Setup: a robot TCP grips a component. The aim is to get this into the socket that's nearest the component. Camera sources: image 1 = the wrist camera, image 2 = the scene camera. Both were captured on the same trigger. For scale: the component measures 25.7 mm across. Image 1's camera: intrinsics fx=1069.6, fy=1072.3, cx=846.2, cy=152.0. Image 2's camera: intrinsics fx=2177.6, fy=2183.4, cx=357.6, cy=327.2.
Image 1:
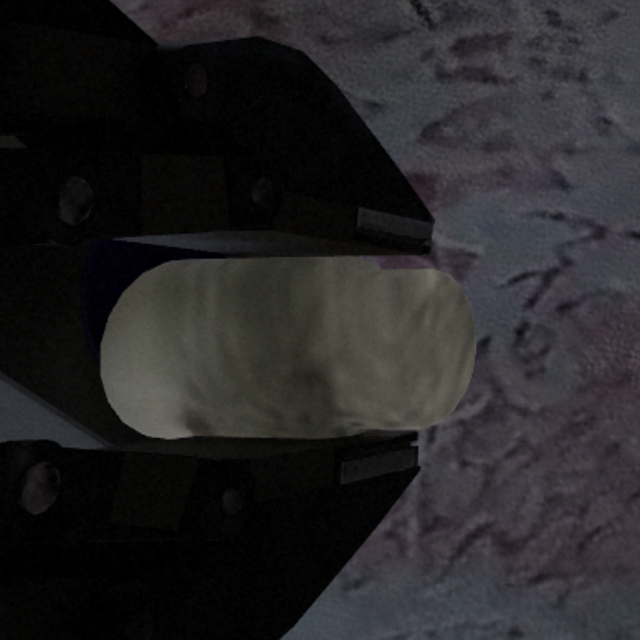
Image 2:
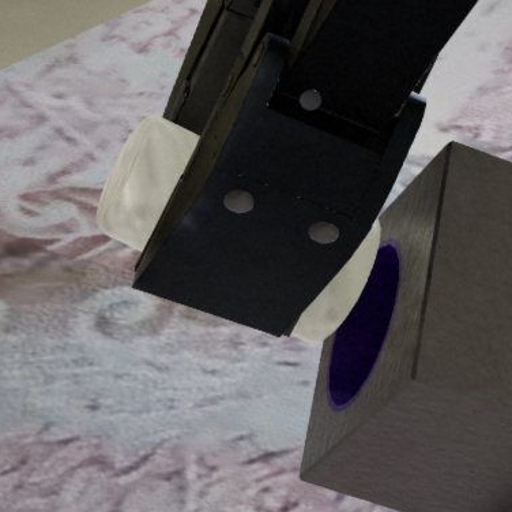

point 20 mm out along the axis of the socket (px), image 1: (288, 285)

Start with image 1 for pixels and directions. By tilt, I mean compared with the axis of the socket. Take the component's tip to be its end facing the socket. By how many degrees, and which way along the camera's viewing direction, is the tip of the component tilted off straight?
7° away from the camera

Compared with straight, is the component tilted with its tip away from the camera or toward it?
It's tilted with its tip away from the camera.
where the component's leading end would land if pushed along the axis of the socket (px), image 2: (366, 285)
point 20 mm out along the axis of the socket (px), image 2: (256, 288)
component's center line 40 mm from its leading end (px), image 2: (143, 180)

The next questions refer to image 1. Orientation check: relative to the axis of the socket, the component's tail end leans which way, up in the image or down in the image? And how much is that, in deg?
down, 1 degree

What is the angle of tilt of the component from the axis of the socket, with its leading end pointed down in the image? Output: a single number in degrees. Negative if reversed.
-1
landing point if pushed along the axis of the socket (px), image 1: (146, 348)
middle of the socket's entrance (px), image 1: (163, 290)
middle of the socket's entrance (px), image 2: (363, 324)
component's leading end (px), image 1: (170, 347)

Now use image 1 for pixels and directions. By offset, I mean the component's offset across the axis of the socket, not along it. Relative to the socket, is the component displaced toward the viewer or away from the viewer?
Toward the viewer

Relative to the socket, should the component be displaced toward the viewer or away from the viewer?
Away from the viewer
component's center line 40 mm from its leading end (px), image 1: (413, 348)
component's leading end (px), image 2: (346, 278)

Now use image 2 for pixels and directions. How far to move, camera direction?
6.0 mm toward the camera.

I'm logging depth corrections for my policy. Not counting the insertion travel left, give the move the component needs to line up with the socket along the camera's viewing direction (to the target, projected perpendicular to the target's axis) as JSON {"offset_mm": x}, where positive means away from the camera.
{"offset_mm": -6.0}

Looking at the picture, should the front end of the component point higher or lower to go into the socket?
higher

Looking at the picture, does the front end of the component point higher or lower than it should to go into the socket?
lower
